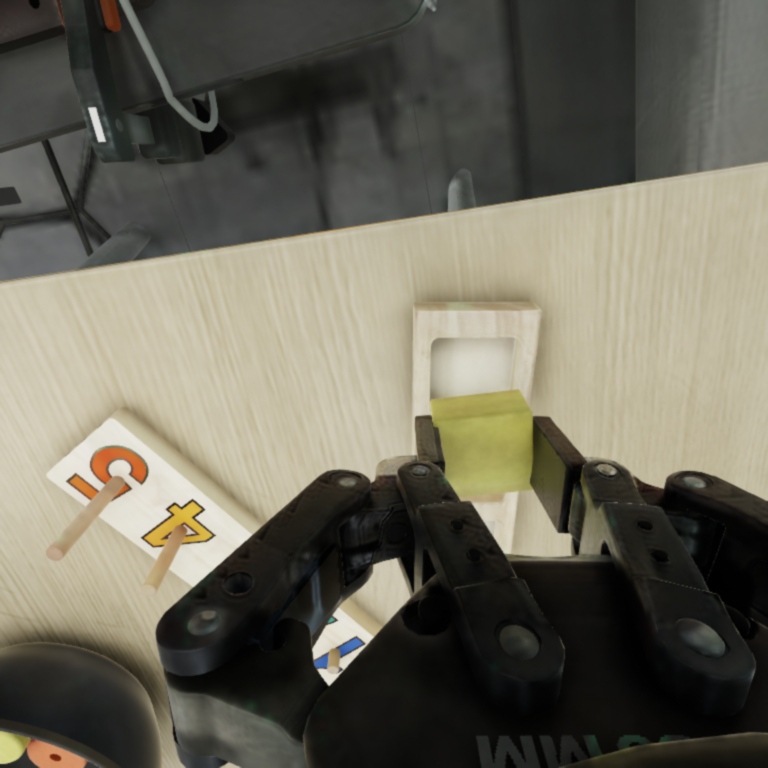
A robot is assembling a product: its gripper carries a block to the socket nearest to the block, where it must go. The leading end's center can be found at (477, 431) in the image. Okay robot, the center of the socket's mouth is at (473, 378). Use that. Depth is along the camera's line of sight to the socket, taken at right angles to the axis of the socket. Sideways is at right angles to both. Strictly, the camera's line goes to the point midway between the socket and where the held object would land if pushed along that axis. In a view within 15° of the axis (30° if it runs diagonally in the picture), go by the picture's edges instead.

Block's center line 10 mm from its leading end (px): (481, 446)
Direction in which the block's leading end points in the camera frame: [0.02, -0.42, 0.91]
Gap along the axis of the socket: 49.2 mm
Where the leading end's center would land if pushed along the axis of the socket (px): (457, 375)
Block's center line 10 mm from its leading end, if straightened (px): (482, 446)

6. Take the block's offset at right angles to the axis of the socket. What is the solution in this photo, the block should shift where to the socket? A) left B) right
B

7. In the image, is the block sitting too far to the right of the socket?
No

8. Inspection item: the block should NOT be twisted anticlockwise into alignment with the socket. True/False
True

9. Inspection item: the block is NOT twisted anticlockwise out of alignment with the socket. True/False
False

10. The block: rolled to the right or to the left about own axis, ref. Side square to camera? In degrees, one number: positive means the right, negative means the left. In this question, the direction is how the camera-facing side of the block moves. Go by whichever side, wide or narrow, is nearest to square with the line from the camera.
11

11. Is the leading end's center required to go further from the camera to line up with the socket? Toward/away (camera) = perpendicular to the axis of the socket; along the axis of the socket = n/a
Yes

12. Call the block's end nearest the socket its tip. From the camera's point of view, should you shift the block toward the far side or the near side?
The far side
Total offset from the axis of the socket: 7.5 mm
